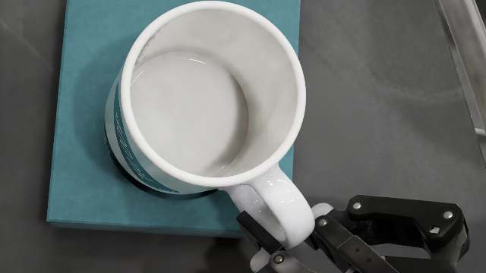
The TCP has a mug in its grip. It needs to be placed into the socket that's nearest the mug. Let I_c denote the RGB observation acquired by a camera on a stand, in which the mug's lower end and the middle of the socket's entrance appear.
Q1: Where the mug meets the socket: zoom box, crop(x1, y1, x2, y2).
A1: crop(40, 0, 310, 270)
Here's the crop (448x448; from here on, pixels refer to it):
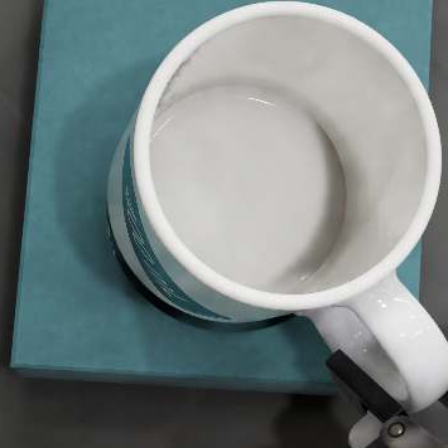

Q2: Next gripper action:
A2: Swing the mug's top 9° to the left and 6° toward the top of the picture, pivoting on its lower end. Shift the mug 1 mm toward the bottom of the picture. Then slide it straight in.

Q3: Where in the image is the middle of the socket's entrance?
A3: x=232, y=208

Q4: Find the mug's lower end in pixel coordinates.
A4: x=233, y=197

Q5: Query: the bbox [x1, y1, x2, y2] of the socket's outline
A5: [106, 88, 357, 331]

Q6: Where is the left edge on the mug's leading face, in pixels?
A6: x=107, y=193

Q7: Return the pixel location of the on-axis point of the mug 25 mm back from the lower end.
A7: x=245, y=188

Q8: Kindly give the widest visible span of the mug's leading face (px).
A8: 252

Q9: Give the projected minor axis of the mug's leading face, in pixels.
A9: 245

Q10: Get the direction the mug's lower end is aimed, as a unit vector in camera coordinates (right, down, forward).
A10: [-0.21, 0.10, 0.97]

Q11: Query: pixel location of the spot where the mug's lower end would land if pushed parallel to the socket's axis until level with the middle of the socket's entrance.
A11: x=233, y=205

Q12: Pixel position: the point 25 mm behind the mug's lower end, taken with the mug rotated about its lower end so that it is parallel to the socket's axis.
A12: x=233, y=181

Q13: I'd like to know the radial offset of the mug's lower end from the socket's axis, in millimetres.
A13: 1
